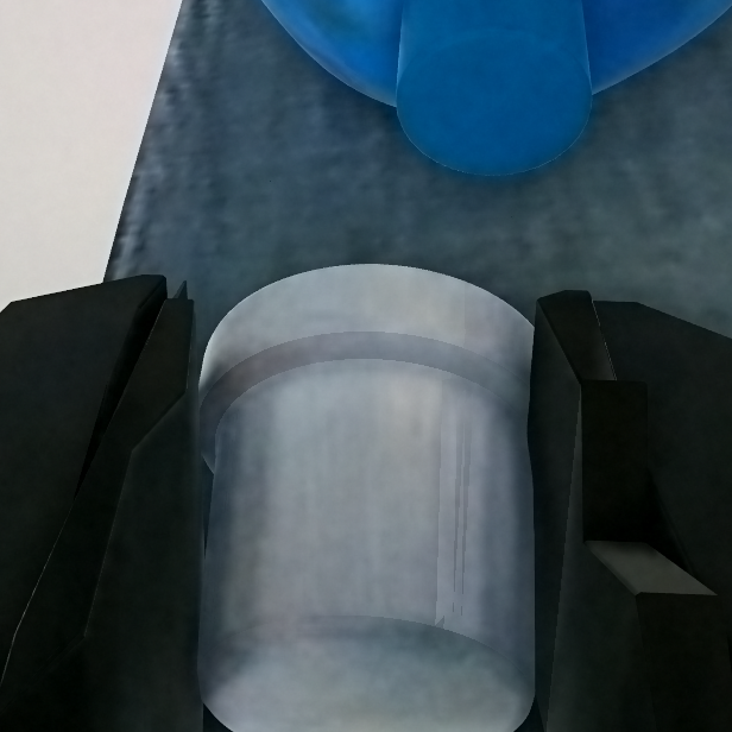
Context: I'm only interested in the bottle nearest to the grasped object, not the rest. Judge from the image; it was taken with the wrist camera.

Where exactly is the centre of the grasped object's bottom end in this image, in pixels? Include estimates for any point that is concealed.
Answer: [378, 378]
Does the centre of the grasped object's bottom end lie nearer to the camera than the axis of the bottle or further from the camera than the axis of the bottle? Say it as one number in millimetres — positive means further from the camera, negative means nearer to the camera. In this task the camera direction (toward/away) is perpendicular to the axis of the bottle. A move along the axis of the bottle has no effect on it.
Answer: 9.4
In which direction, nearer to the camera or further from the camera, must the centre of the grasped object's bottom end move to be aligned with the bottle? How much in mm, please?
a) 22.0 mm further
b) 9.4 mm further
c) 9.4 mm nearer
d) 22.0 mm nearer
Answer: c
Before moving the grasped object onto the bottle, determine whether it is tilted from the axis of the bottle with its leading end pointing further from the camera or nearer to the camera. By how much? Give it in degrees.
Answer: 1° further
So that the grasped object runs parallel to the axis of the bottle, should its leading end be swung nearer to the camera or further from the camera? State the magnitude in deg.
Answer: 1° nearer
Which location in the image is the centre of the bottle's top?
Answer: [493, 108]
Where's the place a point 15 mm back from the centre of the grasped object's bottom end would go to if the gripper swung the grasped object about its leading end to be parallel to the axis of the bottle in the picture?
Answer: [364, 571]
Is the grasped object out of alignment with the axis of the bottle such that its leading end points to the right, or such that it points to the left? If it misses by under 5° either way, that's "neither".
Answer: neither
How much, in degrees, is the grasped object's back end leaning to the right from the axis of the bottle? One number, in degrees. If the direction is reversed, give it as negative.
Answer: 1
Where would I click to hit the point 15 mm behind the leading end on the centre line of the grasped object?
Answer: [369, 569]
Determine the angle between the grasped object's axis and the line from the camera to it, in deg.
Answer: 53
